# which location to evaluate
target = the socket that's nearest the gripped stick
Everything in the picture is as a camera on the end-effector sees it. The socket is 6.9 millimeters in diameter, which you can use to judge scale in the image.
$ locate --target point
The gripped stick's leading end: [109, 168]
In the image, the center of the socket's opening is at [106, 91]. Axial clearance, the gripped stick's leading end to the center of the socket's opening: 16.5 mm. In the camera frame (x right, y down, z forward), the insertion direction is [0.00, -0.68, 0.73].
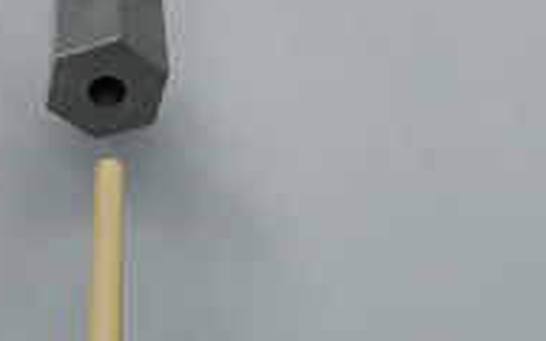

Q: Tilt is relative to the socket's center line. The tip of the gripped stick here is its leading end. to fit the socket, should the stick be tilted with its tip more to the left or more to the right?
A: left

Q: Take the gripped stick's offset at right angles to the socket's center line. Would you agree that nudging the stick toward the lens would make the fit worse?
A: No

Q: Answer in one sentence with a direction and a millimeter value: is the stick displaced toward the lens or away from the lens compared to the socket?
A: It is displaced 3.1 mm away from the lens.

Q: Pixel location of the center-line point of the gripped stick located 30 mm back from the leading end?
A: [105, 309]

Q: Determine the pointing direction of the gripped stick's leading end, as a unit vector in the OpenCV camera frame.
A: [0.03, -0.68, 0.73]

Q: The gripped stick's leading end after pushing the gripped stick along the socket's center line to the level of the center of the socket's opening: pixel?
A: [108, 105]

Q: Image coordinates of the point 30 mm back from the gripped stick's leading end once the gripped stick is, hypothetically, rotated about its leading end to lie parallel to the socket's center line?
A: [112, 309]
